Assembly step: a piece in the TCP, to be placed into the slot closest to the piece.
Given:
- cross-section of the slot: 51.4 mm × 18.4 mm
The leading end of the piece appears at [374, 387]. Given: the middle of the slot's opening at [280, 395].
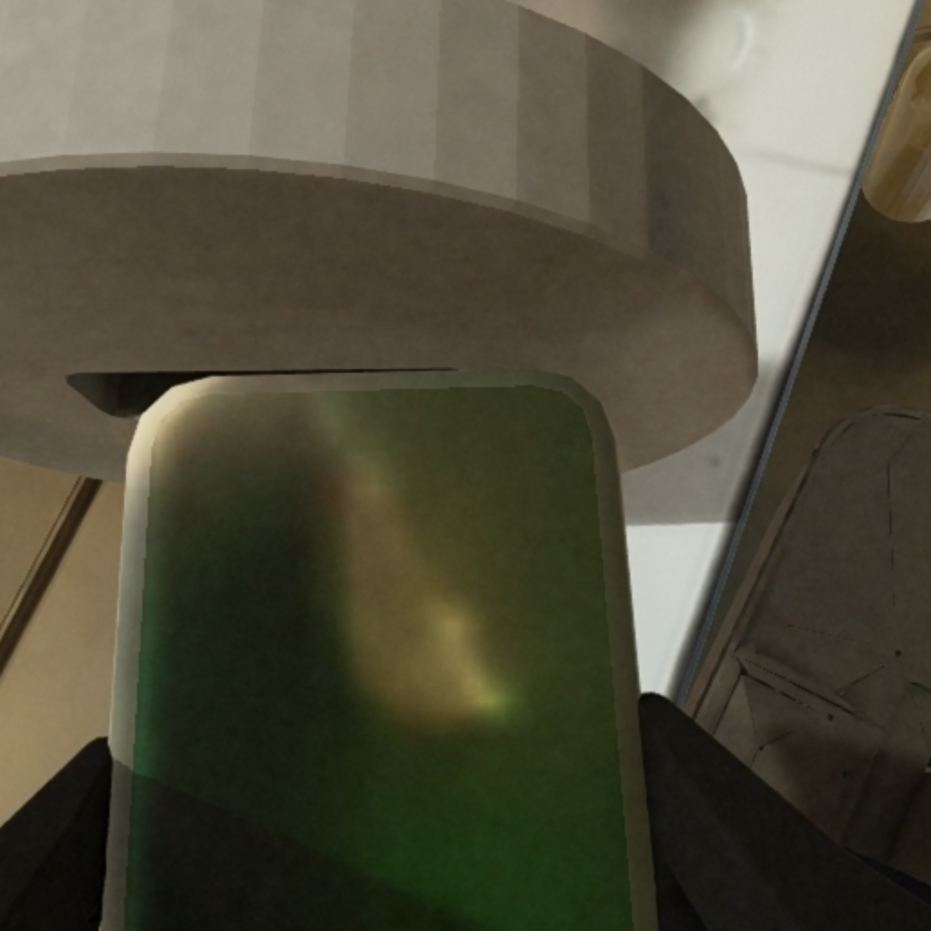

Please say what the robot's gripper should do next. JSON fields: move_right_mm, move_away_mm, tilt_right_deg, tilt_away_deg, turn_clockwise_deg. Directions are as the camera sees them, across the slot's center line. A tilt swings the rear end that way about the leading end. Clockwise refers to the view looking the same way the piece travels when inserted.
{"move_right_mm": -10.6, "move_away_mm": 25.6, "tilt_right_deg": -4, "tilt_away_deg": 1, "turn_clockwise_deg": -7}
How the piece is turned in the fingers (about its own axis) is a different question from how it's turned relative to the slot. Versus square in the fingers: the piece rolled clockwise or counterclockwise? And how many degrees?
Counterclockwise, 1°
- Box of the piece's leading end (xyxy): [163, 358, 578, 414]
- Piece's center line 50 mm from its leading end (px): [381, 919]
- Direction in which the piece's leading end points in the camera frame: [-0.03, -0.93, 0.37]
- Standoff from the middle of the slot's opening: 7.0 mm
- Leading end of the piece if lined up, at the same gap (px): [275, 449]
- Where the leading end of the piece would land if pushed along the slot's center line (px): [377, 325]
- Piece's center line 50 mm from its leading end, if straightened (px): [346, 918]
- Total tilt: 4°
